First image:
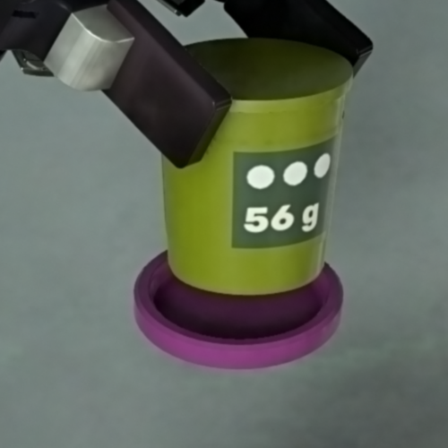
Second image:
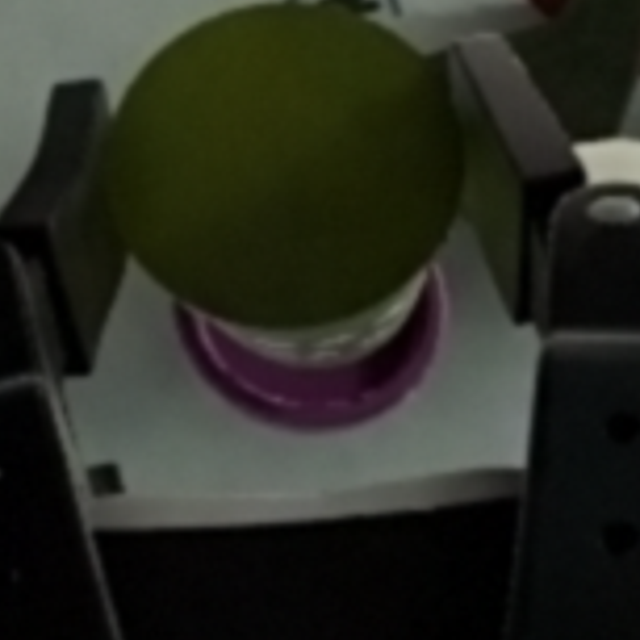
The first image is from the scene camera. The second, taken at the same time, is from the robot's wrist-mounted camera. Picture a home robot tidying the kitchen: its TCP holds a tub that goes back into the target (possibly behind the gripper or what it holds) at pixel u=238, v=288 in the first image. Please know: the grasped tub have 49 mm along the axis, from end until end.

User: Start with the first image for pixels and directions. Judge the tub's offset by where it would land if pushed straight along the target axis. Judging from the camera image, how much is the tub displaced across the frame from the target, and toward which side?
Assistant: 1.8 mm toward the right
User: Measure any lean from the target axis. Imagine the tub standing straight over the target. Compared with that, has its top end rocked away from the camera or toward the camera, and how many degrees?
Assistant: Away from the camera, 11.9 degrees.
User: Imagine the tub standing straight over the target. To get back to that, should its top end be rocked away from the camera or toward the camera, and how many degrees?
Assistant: Toward the camera, 11.9 degrees.
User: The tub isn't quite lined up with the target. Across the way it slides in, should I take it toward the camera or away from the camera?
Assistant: away
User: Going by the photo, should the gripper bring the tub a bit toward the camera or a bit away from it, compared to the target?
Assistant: A bit away from the camera, 1.3 mm.
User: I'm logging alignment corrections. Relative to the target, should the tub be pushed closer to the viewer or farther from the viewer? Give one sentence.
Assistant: It should be pushed farther from the viewer.
